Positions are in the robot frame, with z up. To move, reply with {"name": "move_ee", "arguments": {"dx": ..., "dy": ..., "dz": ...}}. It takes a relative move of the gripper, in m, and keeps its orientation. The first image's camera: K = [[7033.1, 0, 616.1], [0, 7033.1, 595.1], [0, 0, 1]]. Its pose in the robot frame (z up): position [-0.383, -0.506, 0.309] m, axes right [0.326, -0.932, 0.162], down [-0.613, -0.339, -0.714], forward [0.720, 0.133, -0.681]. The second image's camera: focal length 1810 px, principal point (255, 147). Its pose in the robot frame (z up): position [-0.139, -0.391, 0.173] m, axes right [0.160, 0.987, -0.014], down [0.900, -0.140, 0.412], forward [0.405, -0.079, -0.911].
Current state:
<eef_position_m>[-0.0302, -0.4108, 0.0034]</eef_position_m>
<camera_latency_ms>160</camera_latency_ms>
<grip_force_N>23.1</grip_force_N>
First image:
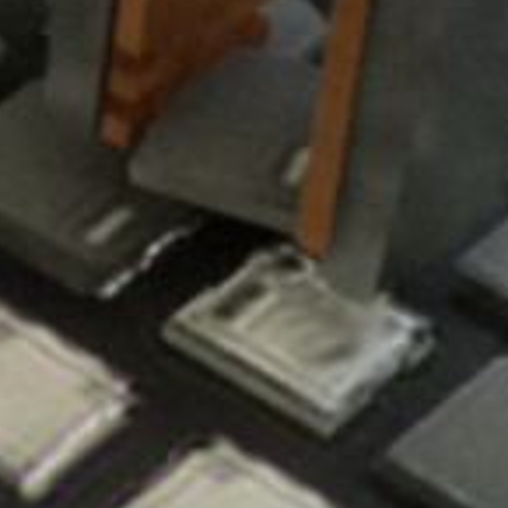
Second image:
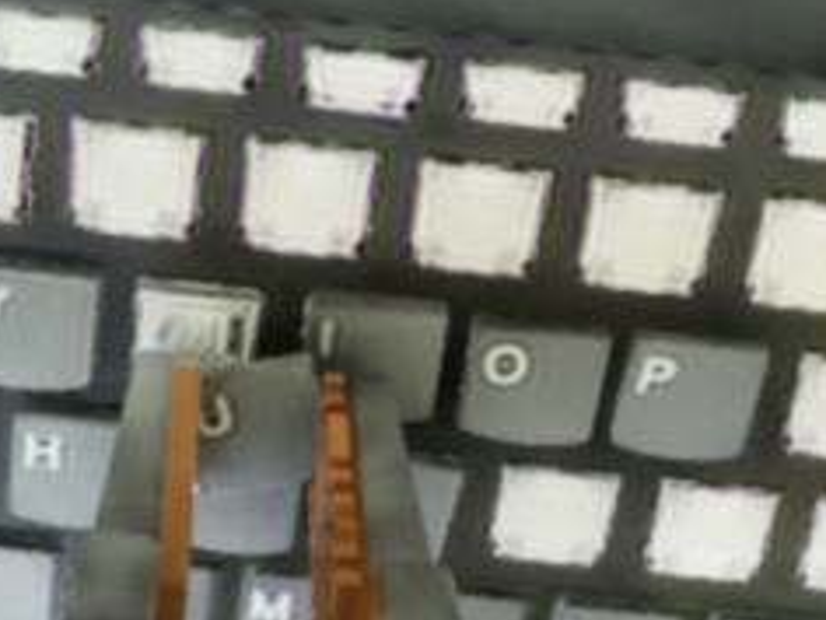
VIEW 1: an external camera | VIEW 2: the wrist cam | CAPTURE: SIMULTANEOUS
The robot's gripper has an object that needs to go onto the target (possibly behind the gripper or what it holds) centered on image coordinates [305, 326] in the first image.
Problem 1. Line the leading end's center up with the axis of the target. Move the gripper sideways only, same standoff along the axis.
{"name": "move_ee", "arguments": {"dx": -0.0069, "dy": -0.0062, "dz": 0.0000}}
